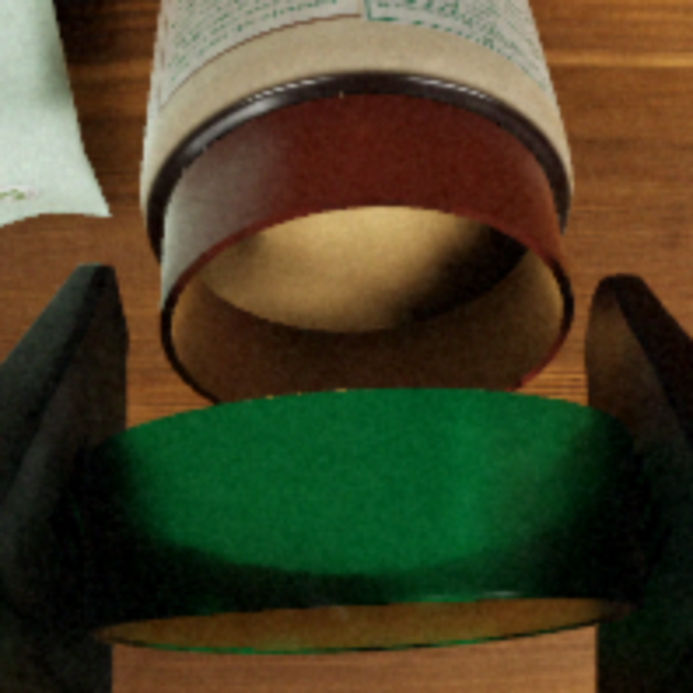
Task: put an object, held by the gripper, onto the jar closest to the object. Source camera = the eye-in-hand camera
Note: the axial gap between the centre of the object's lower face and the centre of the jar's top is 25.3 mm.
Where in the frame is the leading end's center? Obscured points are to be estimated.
(359, 468)
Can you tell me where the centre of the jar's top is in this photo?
(368, 335)
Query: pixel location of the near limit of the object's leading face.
(348, 388)
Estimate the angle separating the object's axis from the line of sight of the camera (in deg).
77
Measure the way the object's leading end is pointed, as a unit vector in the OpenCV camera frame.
[-0.03, -0.93, 0.38]
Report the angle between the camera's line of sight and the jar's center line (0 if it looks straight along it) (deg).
56
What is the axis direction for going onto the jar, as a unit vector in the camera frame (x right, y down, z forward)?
[-0.03, -0.81, 0.58]
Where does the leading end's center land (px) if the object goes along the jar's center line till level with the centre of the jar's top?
(347, 302)
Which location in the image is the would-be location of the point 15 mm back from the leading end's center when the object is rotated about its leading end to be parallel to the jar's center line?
(366, 581)
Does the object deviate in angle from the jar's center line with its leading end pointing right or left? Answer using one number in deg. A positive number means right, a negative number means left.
1
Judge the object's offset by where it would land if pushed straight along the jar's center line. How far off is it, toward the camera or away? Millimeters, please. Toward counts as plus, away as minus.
+9 mm
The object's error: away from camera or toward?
Toward the camera.
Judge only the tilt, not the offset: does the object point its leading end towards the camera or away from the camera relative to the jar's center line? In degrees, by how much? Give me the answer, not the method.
14° towards
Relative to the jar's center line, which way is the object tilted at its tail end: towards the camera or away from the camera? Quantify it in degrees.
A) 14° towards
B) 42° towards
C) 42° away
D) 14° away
D
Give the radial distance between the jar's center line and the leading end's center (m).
0.009
